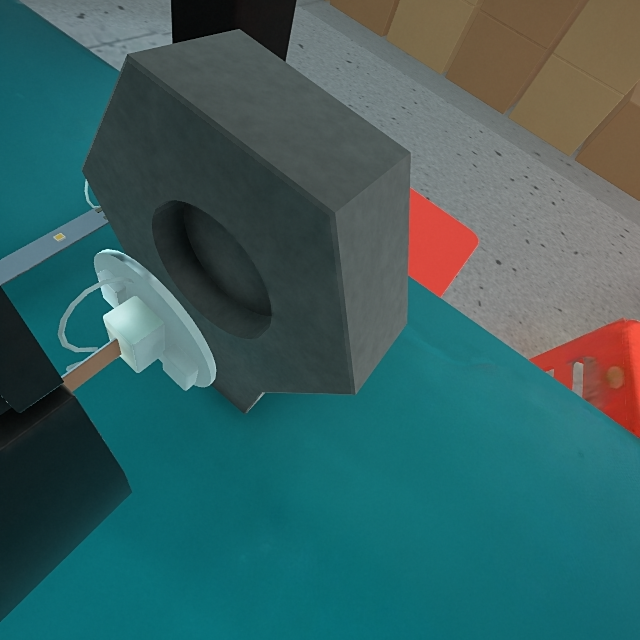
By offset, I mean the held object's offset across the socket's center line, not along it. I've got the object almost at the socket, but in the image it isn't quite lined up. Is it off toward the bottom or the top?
bottom

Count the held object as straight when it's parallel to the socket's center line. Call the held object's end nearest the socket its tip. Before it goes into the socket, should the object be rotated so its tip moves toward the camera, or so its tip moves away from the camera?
It should be rotated so its tip moves away from the camera.

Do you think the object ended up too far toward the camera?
No

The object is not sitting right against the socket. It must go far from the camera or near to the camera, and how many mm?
Near to the camera, by 4.2 mm.

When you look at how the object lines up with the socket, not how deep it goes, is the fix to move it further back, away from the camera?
No
